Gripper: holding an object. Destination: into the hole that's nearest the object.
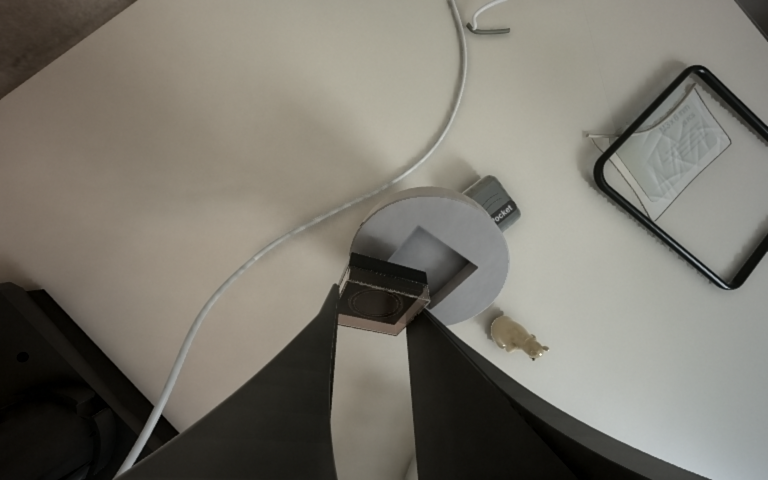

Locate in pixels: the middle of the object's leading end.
[376, 284]
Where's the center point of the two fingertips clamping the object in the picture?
[374, 296]
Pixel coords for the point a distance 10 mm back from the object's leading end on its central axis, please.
[376, 299]
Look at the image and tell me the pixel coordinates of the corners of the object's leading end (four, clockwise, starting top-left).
[351, 250], [426, 271], [396, 309], [333, 295]
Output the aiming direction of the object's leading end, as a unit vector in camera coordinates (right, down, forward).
[0.02, -0.68, 0.74]
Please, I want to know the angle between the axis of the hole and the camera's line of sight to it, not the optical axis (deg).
35°
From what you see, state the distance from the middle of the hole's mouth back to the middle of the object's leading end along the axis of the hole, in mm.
11 mm
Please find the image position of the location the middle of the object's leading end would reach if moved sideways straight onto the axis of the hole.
[425, 283]
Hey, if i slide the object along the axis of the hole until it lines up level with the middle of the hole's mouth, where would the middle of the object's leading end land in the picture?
[379, 272]
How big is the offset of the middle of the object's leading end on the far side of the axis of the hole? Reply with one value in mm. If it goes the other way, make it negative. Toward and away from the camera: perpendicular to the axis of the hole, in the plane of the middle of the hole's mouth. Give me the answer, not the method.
5
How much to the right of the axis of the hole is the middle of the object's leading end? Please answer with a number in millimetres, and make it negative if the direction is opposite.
-27
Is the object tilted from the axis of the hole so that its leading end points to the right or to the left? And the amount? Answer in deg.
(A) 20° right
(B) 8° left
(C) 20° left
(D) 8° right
B
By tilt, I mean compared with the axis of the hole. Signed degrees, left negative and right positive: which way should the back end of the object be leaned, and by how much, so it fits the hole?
-8°
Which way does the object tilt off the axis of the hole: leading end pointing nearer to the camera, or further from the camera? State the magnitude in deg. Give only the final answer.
Nearer, 15°
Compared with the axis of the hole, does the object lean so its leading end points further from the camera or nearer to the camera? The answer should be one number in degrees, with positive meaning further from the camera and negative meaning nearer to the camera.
-15
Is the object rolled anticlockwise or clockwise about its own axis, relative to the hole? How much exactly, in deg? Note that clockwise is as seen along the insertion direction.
Anticlockwise, 12°
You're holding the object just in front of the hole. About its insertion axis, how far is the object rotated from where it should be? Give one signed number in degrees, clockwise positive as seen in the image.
-12°
